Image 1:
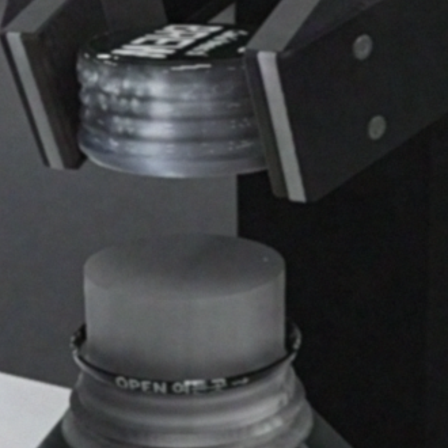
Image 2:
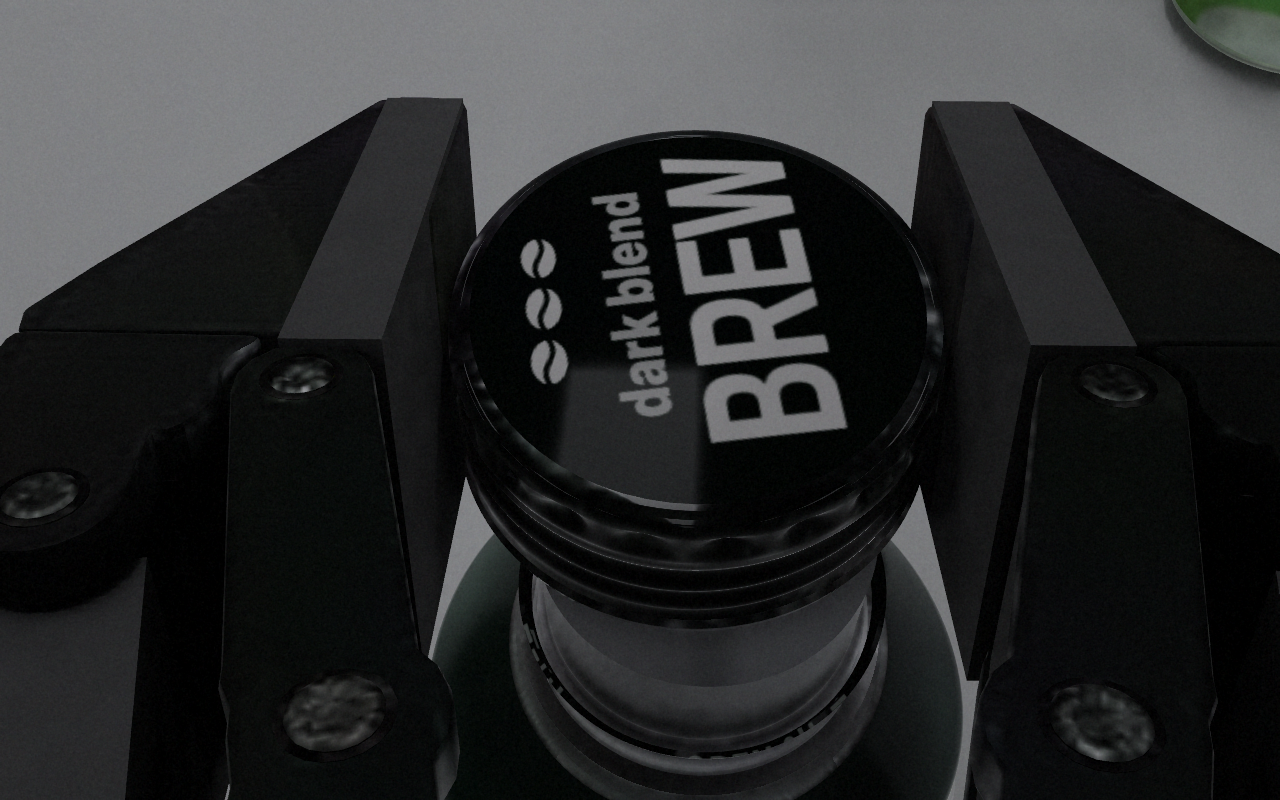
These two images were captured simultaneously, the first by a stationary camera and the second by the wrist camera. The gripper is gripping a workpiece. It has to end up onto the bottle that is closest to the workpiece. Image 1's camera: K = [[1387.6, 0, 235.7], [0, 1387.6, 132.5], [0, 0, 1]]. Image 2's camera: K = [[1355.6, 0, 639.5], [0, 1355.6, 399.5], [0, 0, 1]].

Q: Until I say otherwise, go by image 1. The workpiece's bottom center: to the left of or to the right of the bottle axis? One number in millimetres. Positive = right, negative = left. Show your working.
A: Bottom at [195, 147], bottle at [184, 264]
Gap along the axis ≈ 20.0 mm
Pushed straight on, it lands at [197, 263]
Its miss has a component of 13.6 px right
Scale that way ≈ 5.96 px/mm
Offset = 13.6 / 5.96 = 2.3 mm
Answer: +2.3
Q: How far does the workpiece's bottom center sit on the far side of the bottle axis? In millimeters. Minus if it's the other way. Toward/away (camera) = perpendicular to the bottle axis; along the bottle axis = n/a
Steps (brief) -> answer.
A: Image 1: bottom at [195, 147], bottle at [184, 264]
Image 2: bottom at [691, 429], bottle at [705, 522]
Let g be the gap along the axis, d the offset away from image 1's camera, and s the offset to the right in image 1
s ≈ 2.3 mm
In image 1 it looks 19.1 mm out along the axis: 0.94 g + 0.33 d = 19.1
In image 2 it looks 7.8 mm out along the axis: 0.46 g - 0.74 d - 0.49 s = 7.8
Solving: g = 20.2 mm, d = 0.5 mm
Answer: +0.5
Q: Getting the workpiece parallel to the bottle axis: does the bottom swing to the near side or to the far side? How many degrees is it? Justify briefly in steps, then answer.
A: Bottom at [195, 147]
10 mm back along its center line: [194, 88]
If it were straight, that would be at [194, 88]
The difference has a component of 0.1 px to the near side
At about 1.27 px/mm, that's 0.1 / 1.27 = 0.1 mm
Its rear end leans asin(0.1 / 10) = 1° that way, so its bottom points to the far side
Answer: 1° to the near side
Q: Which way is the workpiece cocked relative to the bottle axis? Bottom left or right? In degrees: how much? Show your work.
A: Bottom at [195, 147]
10 mm back along its center line: [194, 88]
If it were straight, that would be at [194, 88]
The difference has a component of 0.3 px left
At about 6.14 px/mm, that's 0.3 / 6.14 = 0.0 mm
Its rear end leans asin(0.0 / 10) = 0° that way
Answer: 0°
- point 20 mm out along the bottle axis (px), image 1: [181, 148]
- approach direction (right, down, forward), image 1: [0.01, 0.97, 0.24]
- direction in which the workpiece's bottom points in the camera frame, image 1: [0.02, 0.97, 0.25]
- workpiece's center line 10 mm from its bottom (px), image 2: [693, 362]
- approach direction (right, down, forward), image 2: [0.02, 0.54, 0.84]
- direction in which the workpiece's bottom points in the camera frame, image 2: [0.02, 0.55, 0.84]
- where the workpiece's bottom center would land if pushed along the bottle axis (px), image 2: [688, 536]
